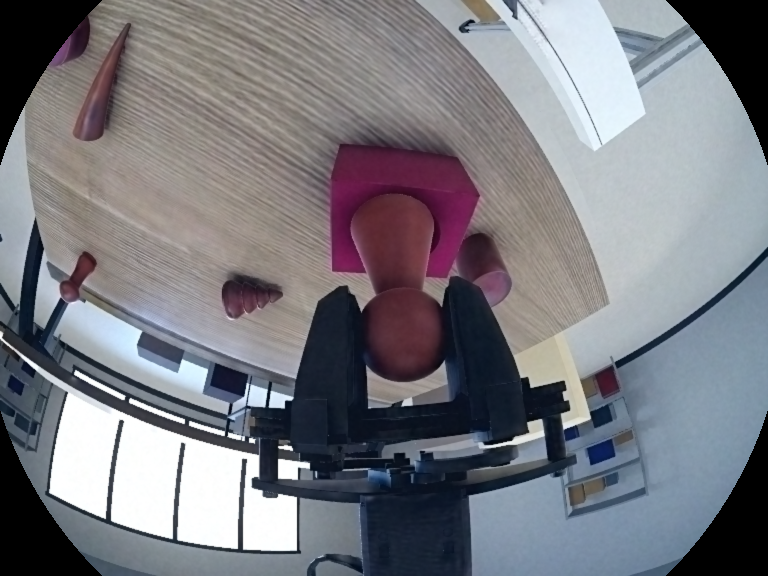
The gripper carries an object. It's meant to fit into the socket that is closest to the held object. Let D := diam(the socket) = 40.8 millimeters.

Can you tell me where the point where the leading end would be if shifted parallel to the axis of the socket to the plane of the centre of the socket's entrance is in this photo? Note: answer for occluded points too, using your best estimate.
[392, 224]
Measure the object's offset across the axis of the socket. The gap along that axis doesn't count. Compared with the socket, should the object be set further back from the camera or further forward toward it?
Further back
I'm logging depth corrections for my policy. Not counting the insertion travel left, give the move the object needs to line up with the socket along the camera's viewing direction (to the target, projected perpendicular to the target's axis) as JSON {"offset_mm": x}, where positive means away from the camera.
{"offset_mm": 8.3}
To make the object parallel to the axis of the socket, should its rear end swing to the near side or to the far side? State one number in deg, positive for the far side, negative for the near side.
-1
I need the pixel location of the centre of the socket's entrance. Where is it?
[399, 237]
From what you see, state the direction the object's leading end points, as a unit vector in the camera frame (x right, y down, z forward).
[-0.04, -0.78, 0.63]
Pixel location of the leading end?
[392, 227]
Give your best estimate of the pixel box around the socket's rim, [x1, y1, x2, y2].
[358, 202, 440, 265]
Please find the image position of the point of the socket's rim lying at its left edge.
[359, 241]
